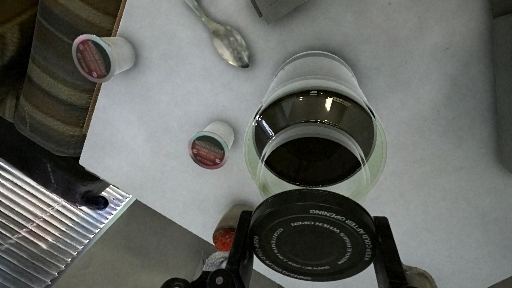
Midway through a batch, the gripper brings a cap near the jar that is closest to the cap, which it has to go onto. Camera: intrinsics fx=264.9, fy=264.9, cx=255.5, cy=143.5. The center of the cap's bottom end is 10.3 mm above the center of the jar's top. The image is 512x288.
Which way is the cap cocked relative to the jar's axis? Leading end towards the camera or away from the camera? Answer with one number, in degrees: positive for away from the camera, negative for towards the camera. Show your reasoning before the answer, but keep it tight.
If it were straight, the cap would be seen about 44° from end-on
It's seen about 53° from end-on
Its back end leans 53 - 44 = 9° away from the camera, so its leading end points towards the camera
Answer: -9

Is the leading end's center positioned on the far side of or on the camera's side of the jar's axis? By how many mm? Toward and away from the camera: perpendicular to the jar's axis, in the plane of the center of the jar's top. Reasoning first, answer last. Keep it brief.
Leading end at [310, 232], jar at [310, 183]
Gap along the axis ≈ 10.3 mm
Pushed straight on, it lands at [310, 219]
Its miss has a component of 36.0 px away from the camera
Scale that way ≈ 1.42 px/mm
Offset = 36.0 / 1.42 = 25.4 mm
Answer: far side, 25.4 mm
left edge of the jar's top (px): [256, 181]
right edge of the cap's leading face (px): [375, 237]
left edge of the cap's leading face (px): [250, 228]
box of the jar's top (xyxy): [256, 132, 370, 226]
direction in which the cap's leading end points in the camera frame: [0.16, -0.57, 0.81]
